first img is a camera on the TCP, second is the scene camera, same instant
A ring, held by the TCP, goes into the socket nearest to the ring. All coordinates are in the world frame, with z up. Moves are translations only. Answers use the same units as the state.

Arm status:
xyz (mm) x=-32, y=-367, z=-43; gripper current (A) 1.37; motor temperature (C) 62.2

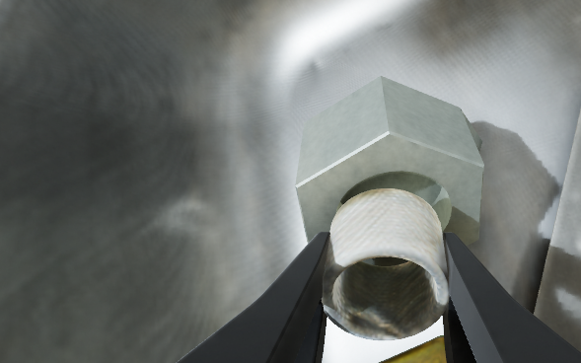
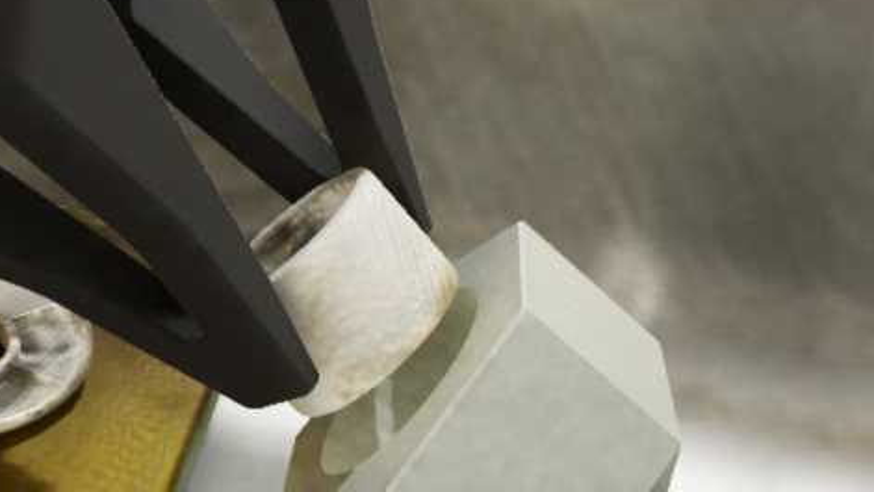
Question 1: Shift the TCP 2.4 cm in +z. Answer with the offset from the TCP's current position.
x=0, y=0, z=24
